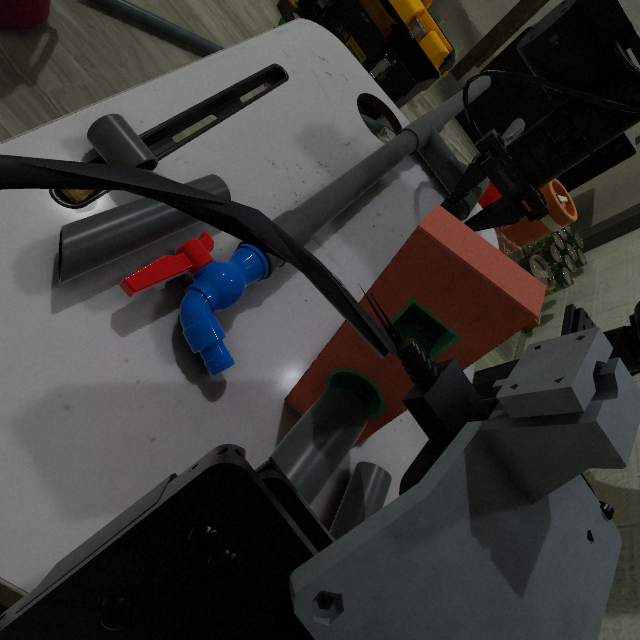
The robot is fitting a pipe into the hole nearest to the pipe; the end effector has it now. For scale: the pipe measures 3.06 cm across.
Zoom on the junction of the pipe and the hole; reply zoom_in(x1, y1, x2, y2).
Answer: zoom_in(240, 330, 440, 530)
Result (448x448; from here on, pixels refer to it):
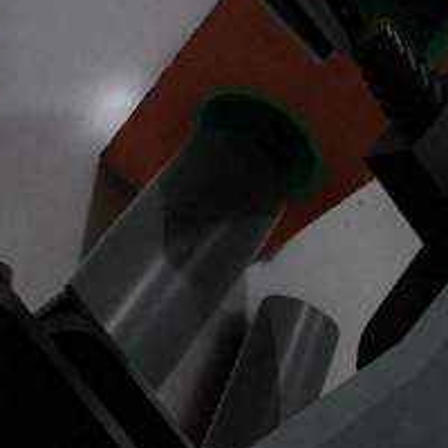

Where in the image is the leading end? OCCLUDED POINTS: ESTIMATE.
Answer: (234, 177)

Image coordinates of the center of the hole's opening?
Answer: (256, 143)

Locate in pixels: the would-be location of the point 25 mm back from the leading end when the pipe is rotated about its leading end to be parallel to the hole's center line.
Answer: (185, 251)

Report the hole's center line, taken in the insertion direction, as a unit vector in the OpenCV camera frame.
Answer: [0.51, -0.55, 0.66]

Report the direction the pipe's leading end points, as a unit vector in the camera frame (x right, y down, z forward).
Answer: [0.52, -0.46, 0.72]

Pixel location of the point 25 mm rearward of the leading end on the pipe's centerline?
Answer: (183, 243)

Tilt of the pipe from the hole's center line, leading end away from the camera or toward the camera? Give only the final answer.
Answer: Away

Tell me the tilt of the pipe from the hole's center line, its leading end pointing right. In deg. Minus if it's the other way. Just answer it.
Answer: 3

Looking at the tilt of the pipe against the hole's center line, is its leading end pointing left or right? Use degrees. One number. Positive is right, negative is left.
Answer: 3

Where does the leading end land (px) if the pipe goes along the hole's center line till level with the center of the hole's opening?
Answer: (249, 154)

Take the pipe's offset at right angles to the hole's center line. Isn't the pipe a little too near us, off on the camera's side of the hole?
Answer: No

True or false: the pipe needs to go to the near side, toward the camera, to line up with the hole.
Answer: True
